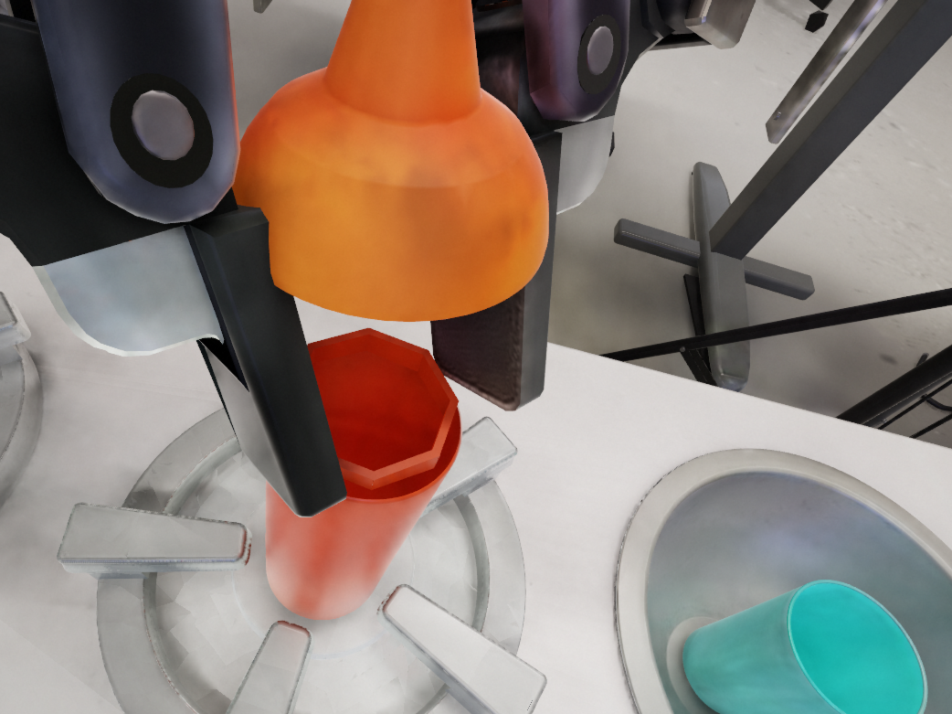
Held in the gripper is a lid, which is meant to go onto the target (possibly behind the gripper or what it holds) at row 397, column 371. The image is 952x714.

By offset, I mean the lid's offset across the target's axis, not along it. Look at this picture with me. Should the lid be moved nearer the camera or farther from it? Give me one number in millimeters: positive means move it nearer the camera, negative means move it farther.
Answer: +2.6 mm

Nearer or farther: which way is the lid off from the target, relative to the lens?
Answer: Farther

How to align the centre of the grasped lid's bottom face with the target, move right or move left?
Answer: right

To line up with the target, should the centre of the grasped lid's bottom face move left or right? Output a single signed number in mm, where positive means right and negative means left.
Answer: +1.7

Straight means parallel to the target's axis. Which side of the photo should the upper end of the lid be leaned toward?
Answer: The right.

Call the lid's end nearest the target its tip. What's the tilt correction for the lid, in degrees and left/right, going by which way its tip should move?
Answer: 4.8° left

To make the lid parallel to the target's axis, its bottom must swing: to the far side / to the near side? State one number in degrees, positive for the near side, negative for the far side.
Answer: -4.5

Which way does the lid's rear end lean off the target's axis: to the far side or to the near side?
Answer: far side

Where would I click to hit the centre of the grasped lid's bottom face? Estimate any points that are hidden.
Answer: (390, 217)

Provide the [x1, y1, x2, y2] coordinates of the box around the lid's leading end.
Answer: [228, 140, 545, 327]

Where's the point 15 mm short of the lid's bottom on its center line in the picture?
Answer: (401, 62)

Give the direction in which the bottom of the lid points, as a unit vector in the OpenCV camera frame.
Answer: [-0.08, 0.56, 0.82]

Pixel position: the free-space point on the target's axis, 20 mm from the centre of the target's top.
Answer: (387, 312)

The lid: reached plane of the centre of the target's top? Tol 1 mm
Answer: no

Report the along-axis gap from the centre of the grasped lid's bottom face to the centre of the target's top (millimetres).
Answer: 32.1 mm

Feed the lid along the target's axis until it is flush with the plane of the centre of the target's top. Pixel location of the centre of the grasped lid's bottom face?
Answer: (363, 382)

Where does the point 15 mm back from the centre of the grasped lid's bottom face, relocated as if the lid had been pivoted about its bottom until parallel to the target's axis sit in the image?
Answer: (413, 71)

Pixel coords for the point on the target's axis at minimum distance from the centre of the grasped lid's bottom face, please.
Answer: (402, 236)
